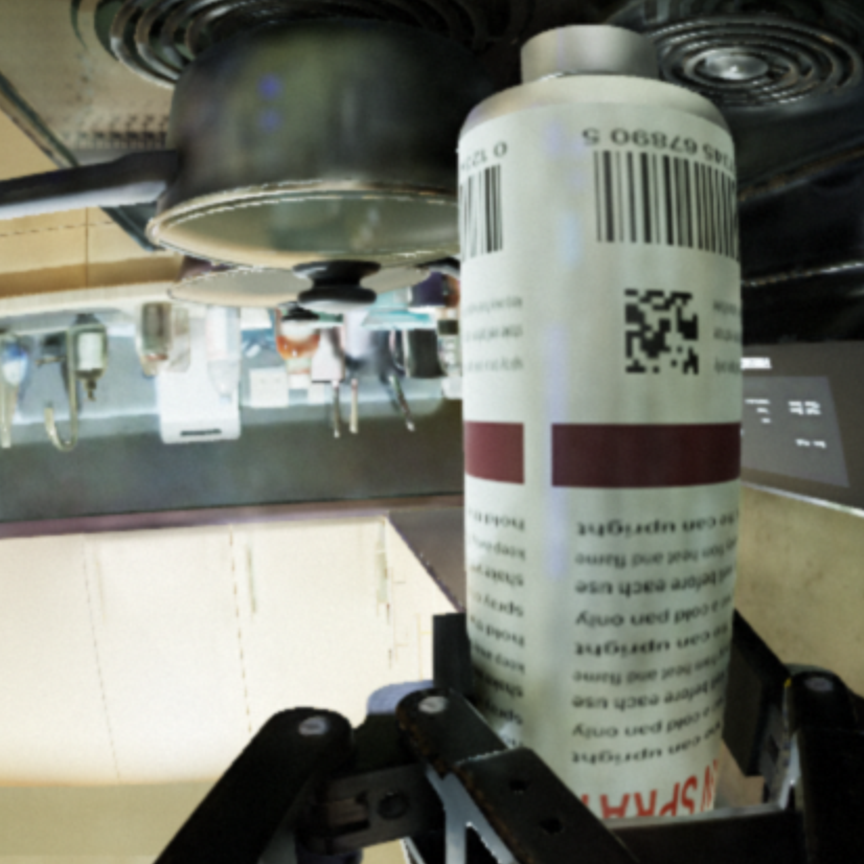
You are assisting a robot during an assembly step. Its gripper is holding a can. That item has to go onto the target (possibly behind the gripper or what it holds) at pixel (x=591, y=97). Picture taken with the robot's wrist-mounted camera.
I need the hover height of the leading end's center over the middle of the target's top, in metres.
0.0036 m
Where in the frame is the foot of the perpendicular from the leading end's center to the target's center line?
(592, 113)
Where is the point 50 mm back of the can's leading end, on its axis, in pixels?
(602, 372)
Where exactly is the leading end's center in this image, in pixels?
(594, 121)
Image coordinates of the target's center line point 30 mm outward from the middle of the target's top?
(598, 246)
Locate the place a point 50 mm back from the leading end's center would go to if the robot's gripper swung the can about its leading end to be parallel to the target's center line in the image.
(602, 372)
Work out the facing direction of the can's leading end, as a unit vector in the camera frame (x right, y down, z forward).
[-0.02, -0.98, -0.19]
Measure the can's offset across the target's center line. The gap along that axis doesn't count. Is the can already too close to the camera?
No
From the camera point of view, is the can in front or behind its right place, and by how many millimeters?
Behind, 4.4 mm
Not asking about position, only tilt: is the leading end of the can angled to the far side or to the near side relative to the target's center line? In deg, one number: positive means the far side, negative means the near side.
0.1
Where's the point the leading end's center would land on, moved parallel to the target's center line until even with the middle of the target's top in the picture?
(593, 104)
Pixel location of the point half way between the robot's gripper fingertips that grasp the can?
(582, 640)
